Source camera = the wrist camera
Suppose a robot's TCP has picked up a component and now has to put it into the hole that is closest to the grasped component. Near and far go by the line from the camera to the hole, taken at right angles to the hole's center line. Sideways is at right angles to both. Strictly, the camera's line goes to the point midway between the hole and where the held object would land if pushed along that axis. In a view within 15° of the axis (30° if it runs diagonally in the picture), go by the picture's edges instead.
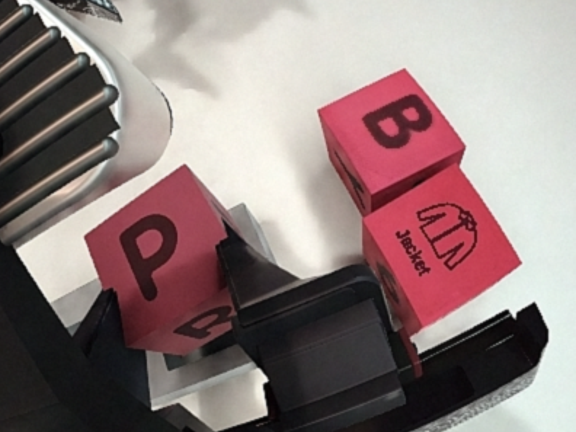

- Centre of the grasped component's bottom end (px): [206, 282]
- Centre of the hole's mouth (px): [198, 302]
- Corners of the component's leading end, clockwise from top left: [143, 266], [227, 211], [279, 300], [184, 356]
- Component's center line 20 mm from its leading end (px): [189, 271]
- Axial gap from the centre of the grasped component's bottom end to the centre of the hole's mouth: 9 mm
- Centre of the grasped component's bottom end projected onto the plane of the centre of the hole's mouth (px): [213, 286]
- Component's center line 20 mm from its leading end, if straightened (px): [189, 271]

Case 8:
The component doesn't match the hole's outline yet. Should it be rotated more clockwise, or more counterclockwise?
It should be rotated more clockwise.

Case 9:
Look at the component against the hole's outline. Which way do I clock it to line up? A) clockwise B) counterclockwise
A

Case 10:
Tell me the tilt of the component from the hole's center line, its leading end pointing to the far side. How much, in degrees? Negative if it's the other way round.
0

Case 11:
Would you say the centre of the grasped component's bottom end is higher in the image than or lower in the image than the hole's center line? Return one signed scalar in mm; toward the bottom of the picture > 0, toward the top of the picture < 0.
-10

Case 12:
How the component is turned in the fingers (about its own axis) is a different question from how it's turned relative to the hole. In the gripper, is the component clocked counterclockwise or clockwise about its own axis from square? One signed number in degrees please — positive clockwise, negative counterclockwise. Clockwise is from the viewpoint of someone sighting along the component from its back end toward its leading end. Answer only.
-8

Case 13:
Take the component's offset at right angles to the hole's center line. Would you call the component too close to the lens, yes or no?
Yes

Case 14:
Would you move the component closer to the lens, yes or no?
No
